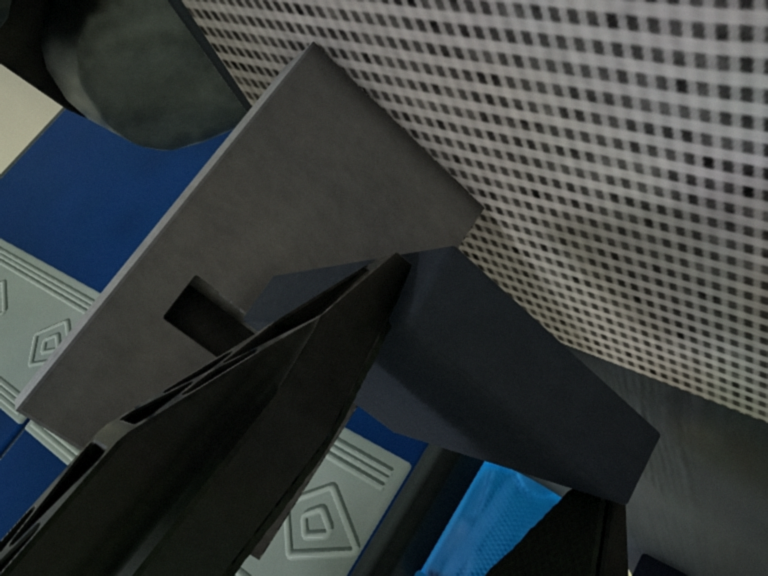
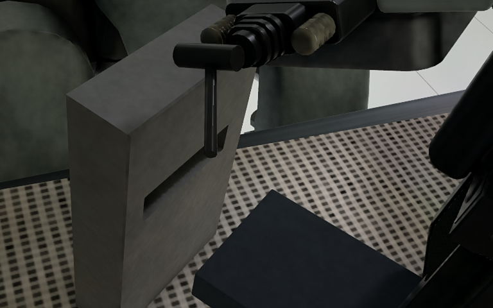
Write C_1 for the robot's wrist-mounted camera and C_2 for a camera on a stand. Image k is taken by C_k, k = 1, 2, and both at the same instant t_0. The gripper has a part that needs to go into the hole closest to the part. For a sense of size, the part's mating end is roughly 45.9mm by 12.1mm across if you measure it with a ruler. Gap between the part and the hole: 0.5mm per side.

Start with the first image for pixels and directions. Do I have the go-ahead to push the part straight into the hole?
Not yet. Move the part 2 mm toward the bottom of the picture and 10 mm nearer to the camera. Then slide it straight in.
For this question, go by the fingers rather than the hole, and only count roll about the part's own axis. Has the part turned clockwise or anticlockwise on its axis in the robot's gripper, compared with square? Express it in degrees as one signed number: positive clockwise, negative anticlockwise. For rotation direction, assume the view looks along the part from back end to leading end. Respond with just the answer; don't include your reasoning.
-6
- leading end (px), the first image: (336, 356)
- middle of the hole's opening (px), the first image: (254, 351)
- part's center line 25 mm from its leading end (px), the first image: (386, 364)
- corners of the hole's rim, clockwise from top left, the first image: (195, 274), (337, 382), (309, 424), (162, 317)
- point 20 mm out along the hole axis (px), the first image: (281, 356)
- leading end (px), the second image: (233, 238)
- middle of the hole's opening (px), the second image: (187, 171)
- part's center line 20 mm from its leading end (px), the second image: (283, 271)
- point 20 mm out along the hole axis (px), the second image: (233, 201)
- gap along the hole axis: 27 mm
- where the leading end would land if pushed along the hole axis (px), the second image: (170, 196)
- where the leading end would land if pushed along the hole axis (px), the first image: (294, 351)
